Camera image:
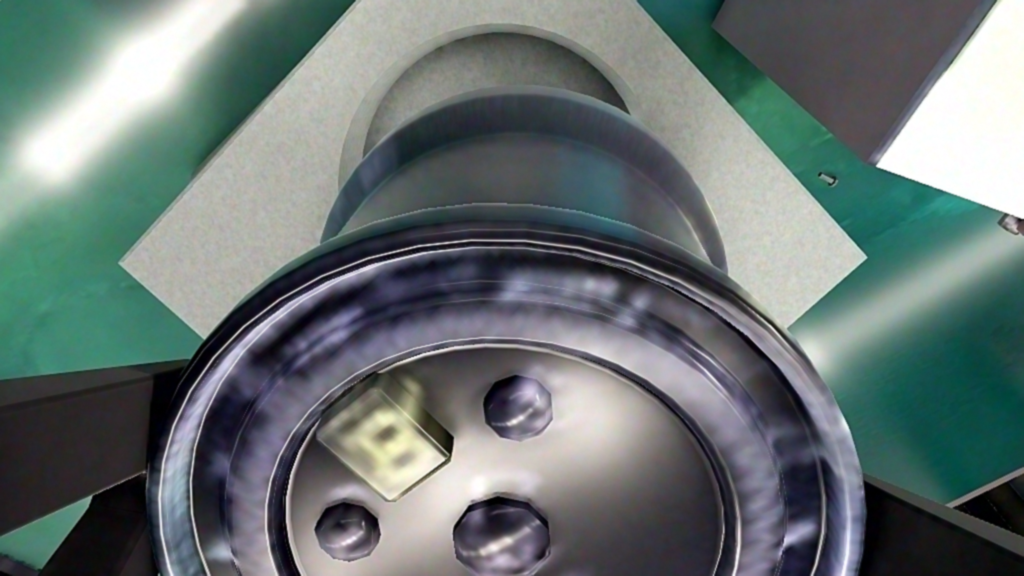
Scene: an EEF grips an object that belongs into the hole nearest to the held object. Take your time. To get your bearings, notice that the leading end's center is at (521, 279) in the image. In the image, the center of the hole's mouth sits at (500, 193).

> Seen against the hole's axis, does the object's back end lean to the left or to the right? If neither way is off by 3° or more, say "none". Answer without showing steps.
none
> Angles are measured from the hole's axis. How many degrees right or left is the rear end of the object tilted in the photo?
2° left.
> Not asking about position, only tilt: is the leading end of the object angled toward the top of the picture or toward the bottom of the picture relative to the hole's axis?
Up
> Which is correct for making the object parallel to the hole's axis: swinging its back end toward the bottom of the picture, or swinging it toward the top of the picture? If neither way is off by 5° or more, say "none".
Up
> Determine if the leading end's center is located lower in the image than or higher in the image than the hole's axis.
Lower
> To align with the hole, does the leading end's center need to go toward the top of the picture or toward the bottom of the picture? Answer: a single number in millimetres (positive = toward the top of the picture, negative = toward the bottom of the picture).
11
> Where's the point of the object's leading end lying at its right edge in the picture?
(715, 282)
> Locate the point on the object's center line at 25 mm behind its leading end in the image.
(516, 342)
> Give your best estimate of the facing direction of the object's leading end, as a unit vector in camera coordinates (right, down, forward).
[0.04, -0.40, 0.91]
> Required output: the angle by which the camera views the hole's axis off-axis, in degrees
7
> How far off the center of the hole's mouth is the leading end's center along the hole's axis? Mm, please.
Hard to tell from nearly end-on: roughly 21 to 40 mm. A side view would settle it.
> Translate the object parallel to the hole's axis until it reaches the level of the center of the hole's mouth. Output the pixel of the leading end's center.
(520, 245)
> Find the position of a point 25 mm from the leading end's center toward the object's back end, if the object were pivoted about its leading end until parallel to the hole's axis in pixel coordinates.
(522, 317)
